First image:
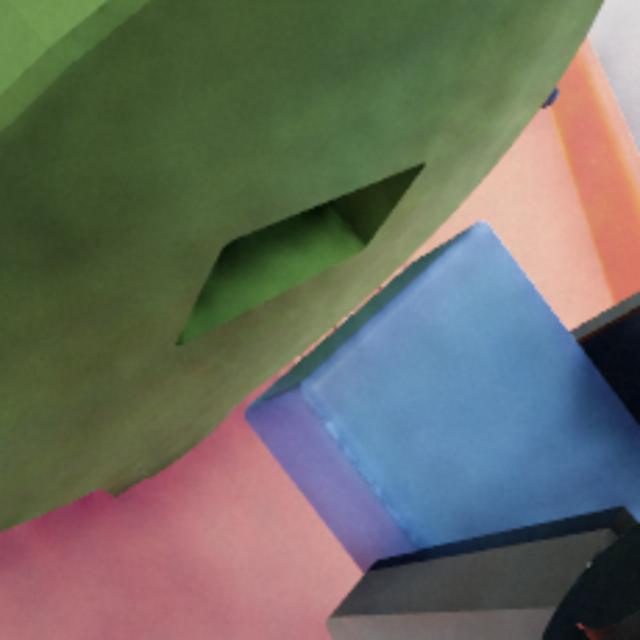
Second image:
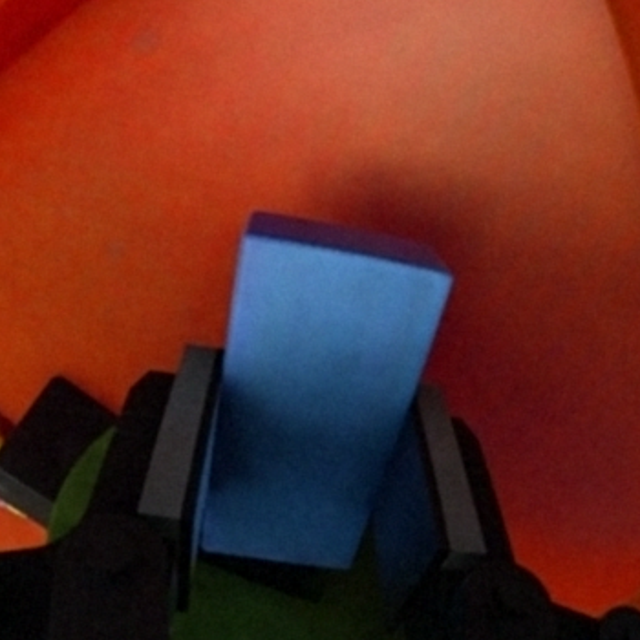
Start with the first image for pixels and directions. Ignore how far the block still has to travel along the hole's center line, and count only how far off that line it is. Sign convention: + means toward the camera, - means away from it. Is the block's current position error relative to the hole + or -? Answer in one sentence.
The error is +.

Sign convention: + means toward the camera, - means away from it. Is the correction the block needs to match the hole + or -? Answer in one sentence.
The correction is -.

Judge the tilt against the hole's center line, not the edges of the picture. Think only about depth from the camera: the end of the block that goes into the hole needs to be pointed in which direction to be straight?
Away from the camera

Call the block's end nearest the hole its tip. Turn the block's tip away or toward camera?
away

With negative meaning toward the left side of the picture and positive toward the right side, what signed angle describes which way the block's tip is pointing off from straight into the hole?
+4°
